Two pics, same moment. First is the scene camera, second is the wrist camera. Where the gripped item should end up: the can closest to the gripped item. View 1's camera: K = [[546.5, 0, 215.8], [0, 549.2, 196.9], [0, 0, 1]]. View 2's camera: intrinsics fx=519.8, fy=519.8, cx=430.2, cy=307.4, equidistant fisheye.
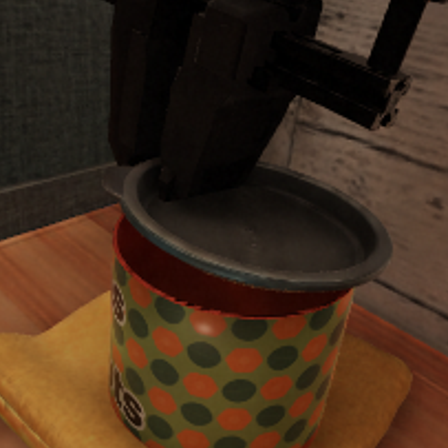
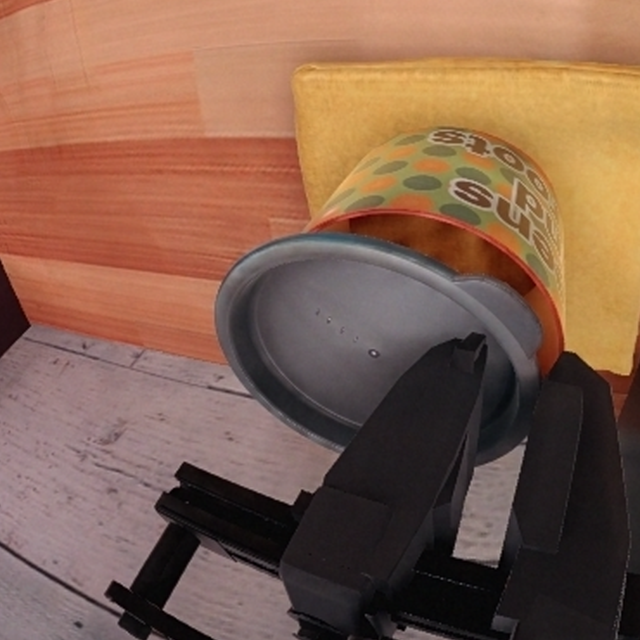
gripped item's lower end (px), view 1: (251, 229)
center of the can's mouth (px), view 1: (237, 238)
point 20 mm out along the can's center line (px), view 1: (246, 167)
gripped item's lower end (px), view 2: (376, 356)
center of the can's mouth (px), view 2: (409, 347)
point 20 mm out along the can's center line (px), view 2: (383, 419)
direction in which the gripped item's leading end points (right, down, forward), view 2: [0.23, -0.67, 0.71]
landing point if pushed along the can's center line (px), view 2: (384, 338)
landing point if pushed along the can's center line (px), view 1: (248, 249)
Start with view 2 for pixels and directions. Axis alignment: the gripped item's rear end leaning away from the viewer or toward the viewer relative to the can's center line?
away
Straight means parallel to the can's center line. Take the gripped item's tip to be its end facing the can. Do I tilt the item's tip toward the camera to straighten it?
No.
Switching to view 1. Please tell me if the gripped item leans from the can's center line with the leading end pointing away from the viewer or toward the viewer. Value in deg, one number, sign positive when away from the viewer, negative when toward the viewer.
-3
